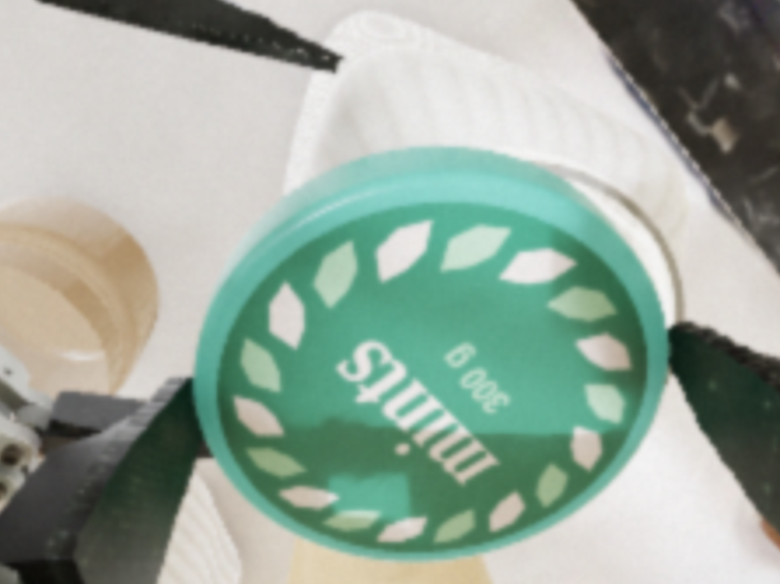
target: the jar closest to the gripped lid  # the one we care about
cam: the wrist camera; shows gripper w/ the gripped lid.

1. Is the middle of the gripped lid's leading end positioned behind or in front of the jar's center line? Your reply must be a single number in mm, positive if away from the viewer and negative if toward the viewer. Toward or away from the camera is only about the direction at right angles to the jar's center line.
-11.4
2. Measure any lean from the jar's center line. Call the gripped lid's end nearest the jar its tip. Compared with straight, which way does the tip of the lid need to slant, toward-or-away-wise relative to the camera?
Away from the camera
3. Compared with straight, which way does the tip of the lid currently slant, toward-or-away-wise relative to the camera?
Toward the camera
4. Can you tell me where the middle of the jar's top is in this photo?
(495, 356)
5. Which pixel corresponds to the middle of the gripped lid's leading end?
(426, 371)
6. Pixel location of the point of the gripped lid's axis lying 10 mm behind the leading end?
(431, 401)
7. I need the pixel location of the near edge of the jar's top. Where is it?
(443, 172)
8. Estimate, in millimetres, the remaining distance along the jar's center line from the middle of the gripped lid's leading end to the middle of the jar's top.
16.5 mm
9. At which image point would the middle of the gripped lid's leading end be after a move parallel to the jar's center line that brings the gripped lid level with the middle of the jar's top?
(418, 334)
